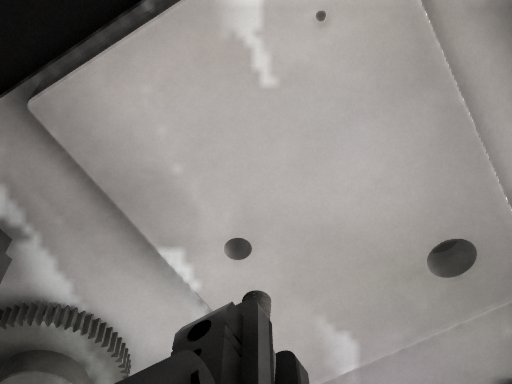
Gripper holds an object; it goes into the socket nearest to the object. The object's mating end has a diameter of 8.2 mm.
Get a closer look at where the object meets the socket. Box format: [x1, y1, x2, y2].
[180, 190, 340, 350]
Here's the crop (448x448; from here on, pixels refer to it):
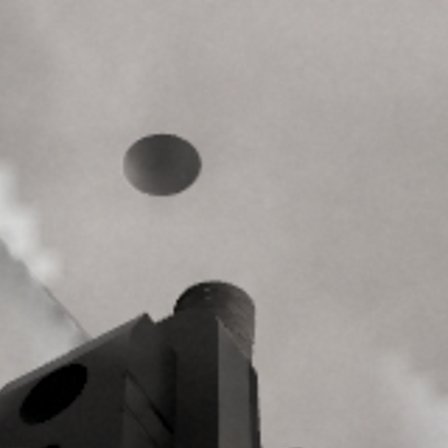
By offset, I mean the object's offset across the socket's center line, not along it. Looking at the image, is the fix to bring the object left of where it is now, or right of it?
The fix is to bring it left.
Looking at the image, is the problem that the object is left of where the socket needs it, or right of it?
It's right of it.
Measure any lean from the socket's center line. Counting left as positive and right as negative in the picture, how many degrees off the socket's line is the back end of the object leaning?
7.4°
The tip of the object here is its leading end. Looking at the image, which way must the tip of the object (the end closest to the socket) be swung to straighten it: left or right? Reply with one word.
left
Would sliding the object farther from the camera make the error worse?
No
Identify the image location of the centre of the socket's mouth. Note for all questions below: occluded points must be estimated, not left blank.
(161, 166)
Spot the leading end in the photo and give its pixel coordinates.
(214, 312)
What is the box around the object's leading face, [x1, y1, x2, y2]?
[174, 280, 255, 343]
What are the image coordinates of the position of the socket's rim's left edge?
(122, 168)
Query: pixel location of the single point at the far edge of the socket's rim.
(163, 196)
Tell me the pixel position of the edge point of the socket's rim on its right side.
(199, 163)
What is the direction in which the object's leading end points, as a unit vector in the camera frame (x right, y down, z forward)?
[0.08, -0.50, 0.86]
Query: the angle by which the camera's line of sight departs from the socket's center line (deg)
38.1°
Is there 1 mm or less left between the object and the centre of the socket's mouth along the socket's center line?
No
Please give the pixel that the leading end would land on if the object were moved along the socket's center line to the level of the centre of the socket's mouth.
(201, 133)
